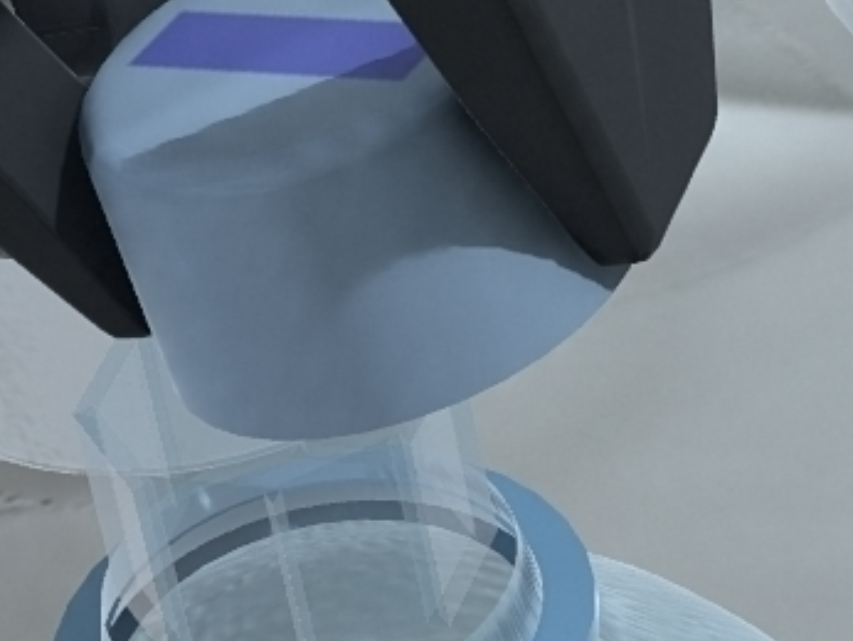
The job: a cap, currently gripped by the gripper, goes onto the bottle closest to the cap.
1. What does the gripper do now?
Swing the cap's top 9° right and 8° closer to the camera, pivoting on its bottom. Shift the cap 9 mm left and 4 mm farther from the camera. Then push it straight on.
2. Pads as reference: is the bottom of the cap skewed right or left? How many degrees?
0°
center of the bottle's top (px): (265, 381)
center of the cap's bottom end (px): (404, 292)
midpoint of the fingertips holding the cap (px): (416, 236)
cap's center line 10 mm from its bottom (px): (345, 148)
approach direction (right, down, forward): [0.18, 0.78, 0.60]
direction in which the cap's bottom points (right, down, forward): [0.34, 0.81, 0.48]
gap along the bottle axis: 7 mm
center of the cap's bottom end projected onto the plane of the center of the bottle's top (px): (425, 387)
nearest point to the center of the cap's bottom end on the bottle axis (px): (243, 287)
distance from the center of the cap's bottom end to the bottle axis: 10 mm
